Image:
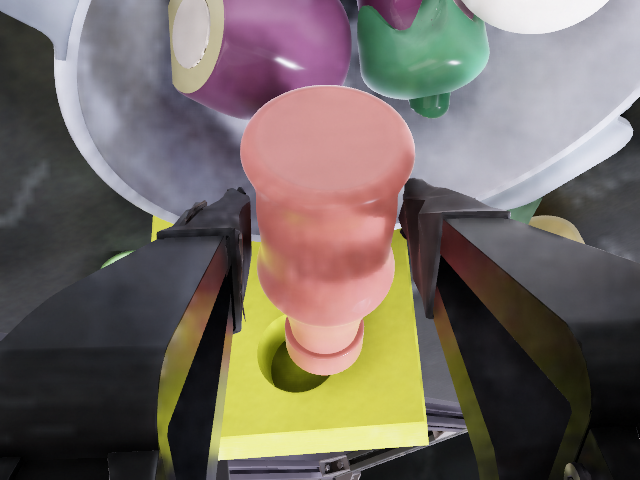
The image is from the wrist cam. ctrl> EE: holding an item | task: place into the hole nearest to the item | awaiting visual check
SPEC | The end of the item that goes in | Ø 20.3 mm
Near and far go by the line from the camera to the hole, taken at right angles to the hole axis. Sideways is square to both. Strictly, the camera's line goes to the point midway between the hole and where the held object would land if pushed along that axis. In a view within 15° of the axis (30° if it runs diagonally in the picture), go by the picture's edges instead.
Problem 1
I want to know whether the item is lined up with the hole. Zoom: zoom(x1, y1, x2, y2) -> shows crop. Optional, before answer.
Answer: zoom(170, 110, 540, 480)
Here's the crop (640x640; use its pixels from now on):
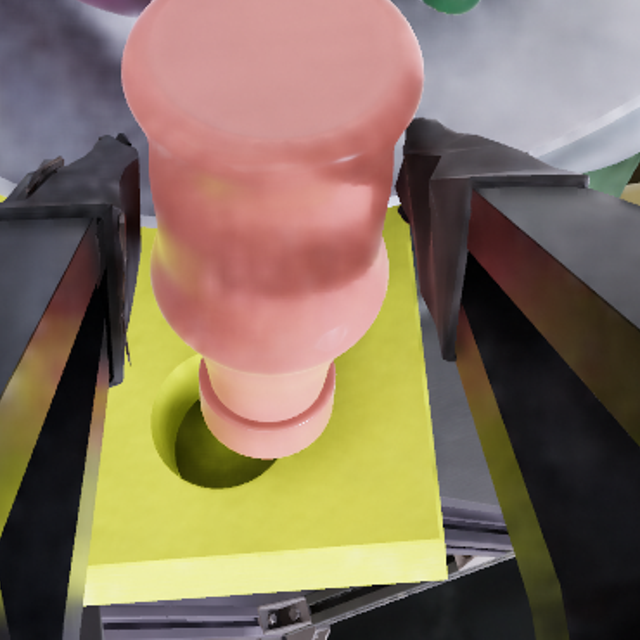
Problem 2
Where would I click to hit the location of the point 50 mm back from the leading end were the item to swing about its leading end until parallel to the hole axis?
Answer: [203, 278]
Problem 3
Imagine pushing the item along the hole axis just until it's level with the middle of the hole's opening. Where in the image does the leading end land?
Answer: [273, 415]
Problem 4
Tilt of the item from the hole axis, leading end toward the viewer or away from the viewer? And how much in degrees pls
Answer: toward, 7°
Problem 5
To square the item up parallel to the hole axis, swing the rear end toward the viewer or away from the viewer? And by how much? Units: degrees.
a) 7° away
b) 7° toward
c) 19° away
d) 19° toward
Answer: b
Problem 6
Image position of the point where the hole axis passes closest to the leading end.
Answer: [213, 404]
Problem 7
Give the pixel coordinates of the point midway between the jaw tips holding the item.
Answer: [264, 145]
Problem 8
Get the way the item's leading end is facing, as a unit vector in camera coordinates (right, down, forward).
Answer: [0.00, 0.61, 0.79]
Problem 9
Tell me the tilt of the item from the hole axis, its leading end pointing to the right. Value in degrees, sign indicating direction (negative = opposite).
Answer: -14
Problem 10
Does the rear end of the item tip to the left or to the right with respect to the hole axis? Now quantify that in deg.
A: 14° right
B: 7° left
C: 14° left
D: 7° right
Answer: A
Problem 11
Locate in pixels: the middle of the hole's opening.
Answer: [221, 417]
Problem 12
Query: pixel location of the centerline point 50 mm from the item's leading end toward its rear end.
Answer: [270, 198]
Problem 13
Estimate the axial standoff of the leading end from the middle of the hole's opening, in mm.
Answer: 7.0 mm
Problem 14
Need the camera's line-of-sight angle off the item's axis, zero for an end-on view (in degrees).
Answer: 29°
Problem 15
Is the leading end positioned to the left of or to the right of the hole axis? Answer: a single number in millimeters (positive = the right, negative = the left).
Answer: 7.3
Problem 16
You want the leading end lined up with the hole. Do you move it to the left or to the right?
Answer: left
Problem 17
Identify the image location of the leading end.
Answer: [266, 402]
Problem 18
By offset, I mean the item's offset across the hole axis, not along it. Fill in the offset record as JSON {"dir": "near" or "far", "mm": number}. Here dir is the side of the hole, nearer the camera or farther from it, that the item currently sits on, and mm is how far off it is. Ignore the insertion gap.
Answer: {"dir": "near", "mm": 4.2}
